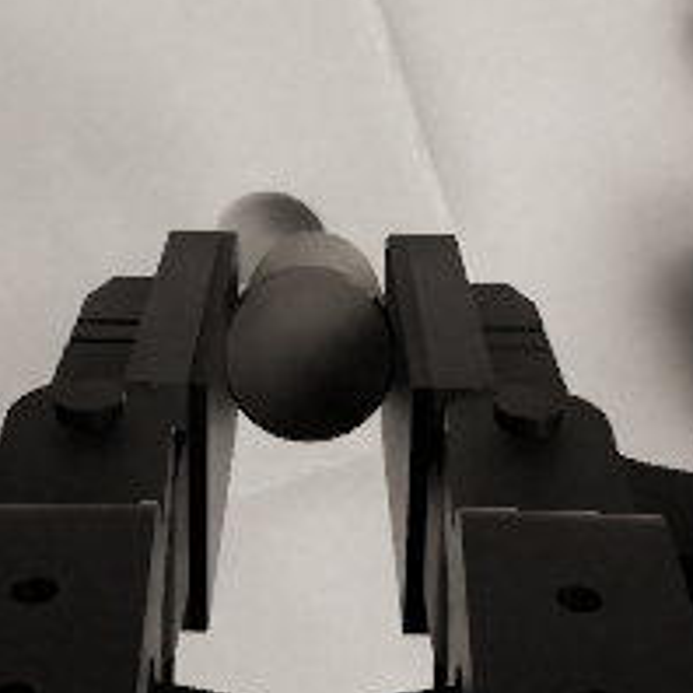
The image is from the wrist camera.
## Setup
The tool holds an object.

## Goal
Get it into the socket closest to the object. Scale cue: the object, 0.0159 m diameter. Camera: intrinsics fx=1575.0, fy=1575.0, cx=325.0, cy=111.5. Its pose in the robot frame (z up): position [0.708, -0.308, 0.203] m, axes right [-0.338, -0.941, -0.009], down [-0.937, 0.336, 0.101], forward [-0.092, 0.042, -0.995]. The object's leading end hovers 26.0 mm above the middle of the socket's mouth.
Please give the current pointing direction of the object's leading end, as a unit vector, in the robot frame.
[-0.11, 0.04, -0.99]
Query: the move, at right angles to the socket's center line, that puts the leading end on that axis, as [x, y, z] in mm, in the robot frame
[2.8, 6.3, 0.0]
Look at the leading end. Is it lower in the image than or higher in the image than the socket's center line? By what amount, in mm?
0.5 mm lower
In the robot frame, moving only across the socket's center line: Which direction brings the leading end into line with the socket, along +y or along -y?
+y
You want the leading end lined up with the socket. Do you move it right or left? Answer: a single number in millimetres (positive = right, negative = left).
-6.9
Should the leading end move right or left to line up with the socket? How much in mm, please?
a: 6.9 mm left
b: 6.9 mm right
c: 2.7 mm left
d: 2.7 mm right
a
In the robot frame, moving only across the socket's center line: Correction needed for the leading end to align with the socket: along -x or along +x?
+x
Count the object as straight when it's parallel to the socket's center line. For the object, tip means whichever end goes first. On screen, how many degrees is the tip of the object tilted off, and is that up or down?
7°, down
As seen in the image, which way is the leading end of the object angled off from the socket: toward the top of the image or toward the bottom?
bottom
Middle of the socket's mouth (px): [267, 252]
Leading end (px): [314, 297]
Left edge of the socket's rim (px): [205, 252]
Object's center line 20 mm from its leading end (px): [312, 316]
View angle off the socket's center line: 11°
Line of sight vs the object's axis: 6°
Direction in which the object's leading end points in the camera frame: [0.00, 0.01, 1.00]
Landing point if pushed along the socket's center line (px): [317, 256]
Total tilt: 7°
